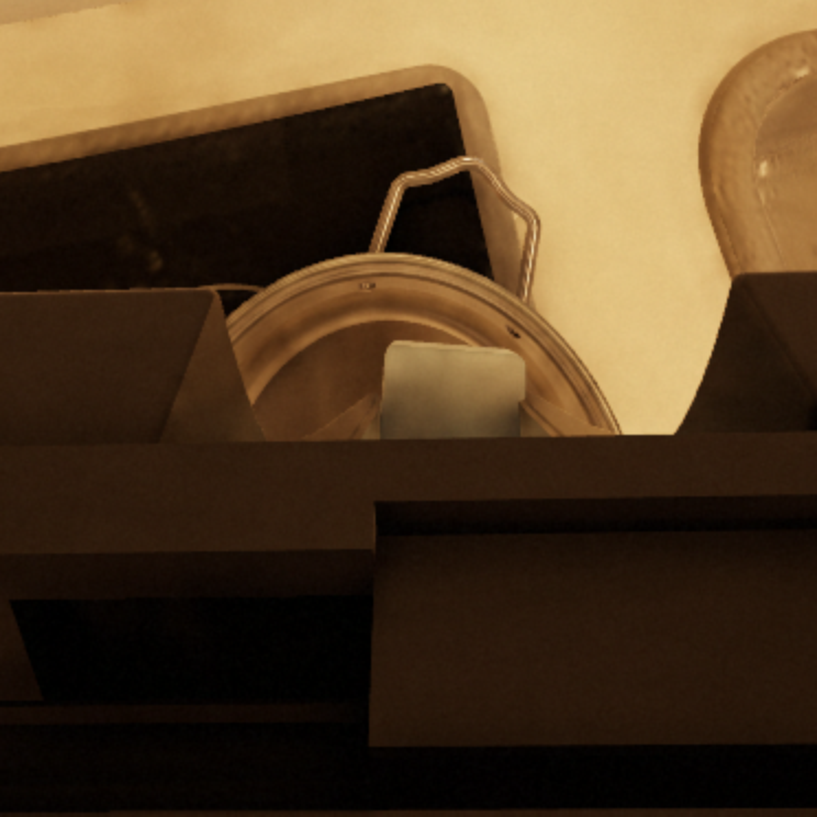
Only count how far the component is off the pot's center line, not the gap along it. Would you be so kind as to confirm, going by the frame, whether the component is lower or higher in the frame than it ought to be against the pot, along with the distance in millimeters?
Higher, 21.4 mm
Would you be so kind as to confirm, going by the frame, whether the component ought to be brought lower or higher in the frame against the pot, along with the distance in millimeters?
Lower, 21.4 mm
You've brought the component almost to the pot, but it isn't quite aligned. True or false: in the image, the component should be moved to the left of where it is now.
True
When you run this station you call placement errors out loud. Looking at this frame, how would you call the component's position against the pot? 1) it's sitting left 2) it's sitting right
2
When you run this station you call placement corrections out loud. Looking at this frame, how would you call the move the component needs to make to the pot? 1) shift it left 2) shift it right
1
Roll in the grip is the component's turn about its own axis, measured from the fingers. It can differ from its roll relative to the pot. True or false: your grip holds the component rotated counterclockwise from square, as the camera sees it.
False
